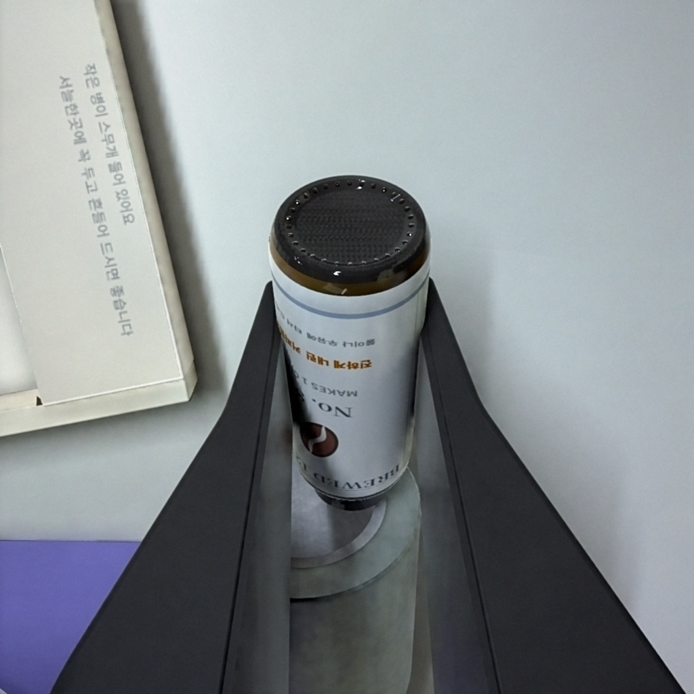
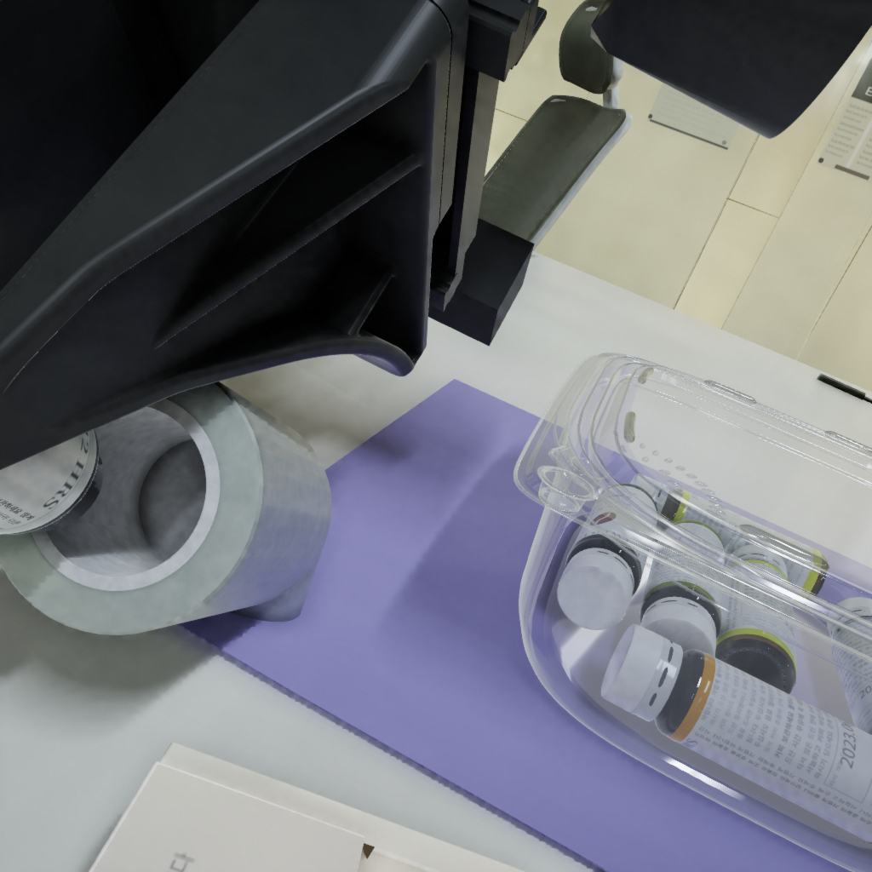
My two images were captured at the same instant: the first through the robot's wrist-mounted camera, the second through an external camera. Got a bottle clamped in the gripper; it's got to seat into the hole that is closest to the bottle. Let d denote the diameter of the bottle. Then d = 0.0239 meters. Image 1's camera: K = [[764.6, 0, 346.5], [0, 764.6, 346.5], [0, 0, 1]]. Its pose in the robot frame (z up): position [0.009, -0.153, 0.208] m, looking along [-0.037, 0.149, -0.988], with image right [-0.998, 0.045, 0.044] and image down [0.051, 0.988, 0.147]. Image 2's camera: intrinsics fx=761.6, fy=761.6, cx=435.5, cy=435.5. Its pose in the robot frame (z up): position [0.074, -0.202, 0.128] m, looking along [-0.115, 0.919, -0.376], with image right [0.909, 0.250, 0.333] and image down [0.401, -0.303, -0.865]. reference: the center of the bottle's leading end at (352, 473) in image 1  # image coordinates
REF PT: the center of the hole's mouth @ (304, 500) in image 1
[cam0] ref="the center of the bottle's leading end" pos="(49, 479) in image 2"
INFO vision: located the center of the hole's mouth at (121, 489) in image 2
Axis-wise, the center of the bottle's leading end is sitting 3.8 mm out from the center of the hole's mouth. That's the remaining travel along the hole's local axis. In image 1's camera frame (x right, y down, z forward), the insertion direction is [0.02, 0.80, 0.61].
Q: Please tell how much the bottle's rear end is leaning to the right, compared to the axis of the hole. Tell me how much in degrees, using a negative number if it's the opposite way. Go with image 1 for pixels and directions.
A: 0
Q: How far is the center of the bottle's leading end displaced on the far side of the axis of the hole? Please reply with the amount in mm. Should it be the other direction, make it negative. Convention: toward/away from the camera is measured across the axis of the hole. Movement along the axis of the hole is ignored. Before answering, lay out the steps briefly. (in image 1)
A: Image 1: leading end at (352, 473), hole at (304, 500)
Image 2: leading end at (49, 479), hole at (121, 489)
Let g be the gap along the axis, d the offset away from image 1's camera, and s the offset to the right in image 1
s ≈ 10.3 mm
In image 1 it looks 4.6 mm out along the axis: 0.66 g + 0.75 d - 0.03 s = 4.6
In image 2 it looks 0.5 mm across the axis (down is positive): 0.97 d - 0.26 s = 0.5
Solving: g = 3.7 mm, d = 3.3 mm
Answer: 3.3
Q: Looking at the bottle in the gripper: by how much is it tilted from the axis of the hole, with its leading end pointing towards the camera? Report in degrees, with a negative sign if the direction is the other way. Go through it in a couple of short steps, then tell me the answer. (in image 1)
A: If it were straight, the bottle would be seen about 43° from end-on
It's seen about 30° from end-on
Its rear end leans 43 - 30 = 13° nearer to the camera, so its leading end points further from the camera
Answer: -13
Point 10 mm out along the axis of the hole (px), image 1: (302, 466)
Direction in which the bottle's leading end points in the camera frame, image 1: [0.01, 0.64, 0.77]
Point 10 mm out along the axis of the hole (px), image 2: (92, 484)
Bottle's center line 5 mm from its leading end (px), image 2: (36, 470)
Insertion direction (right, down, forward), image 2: [0.06, 0.15, 0.99]
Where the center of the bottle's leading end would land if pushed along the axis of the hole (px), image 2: (62, 481)
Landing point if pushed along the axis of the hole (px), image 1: (352, 485)
